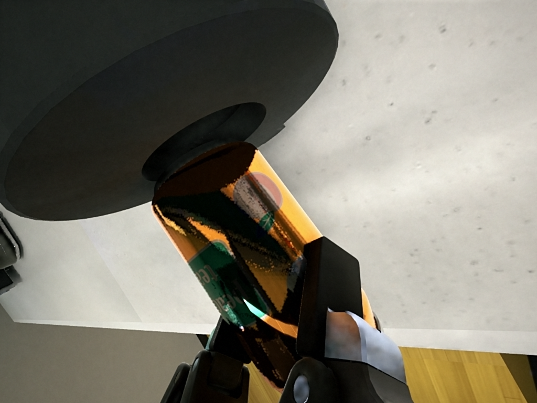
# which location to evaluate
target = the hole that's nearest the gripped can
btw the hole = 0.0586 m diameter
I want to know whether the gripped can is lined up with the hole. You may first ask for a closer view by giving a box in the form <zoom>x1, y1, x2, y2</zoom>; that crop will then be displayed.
<zoom>60, 80, 350, 370</zoom>
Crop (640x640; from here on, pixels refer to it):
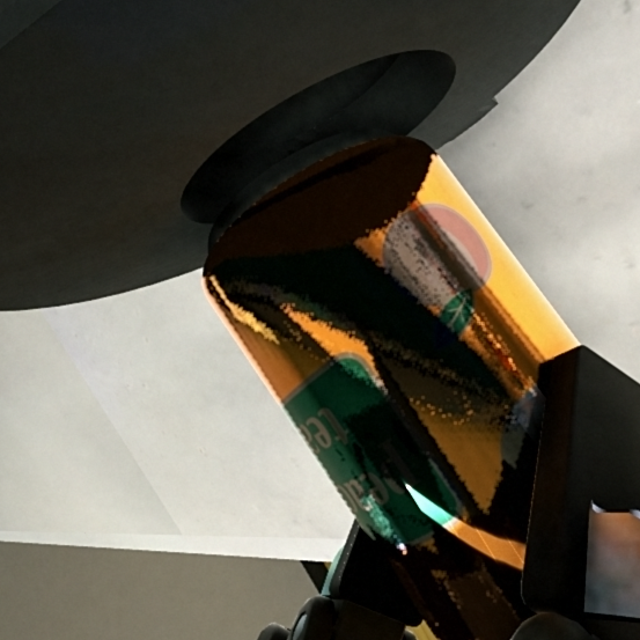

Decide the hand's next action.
Swing the gripped can's rear end 3° left and 10° farther from the camera, pivoting on its leading end. Shift the gripped can 9.2 mm right and 13.6 mm closer to the camera. Then guide it straight in.

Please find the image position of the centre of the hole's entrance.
(331, 147)

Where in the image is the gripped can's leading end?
(313, 200)

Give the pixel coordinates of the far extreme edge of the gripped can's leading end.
(335, 226)

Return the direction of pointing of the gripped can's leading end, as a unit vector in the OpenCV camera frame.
[-0.59, -0.80, 0.08]

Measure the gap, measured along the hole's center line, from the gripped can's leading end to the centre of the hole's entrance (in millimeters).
4.5 mm

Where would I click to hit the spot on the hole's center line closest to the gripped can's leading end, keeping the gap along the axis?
(343, 166)

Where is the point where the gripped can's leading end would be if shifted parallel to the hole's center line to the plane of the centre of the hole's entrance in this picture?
(302, 183)
